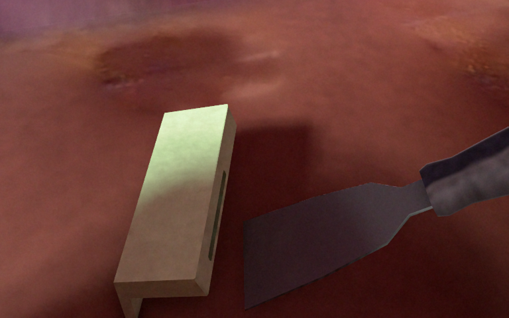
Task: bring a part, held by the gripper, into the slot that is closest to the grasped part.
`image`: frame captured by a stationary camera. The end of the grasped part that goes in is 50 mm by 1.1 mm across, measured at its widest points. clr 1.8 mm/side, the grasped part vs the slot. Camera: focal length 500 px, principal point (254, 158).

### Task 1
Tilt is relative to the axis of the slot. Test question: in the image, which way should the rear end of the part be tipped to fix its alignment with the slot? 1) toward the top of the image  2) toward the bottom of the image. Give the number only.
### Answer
2

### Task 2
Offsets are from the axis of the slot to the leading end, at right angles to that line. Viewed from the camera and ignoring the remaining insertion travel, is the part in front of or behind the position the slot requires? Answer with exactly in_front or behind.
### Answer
in_front

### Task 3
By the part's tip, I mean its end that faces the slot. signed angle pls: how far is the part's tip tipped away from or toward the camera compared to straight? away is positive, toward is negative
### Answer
+9°

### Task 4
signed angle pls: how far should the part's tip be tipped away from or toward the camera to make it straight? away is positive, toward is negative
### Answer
-9°
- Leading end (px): (244, 262)
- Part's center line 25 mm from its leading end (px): (289, 245)
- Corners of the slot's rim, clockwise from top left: (223, 168), (226, 174), (211, 262), (207, 257)
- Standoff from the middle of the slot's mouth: 14.1 mm
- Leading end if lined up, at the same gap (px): (244, 210)
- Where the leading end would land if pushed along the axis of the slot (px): (216, 264)
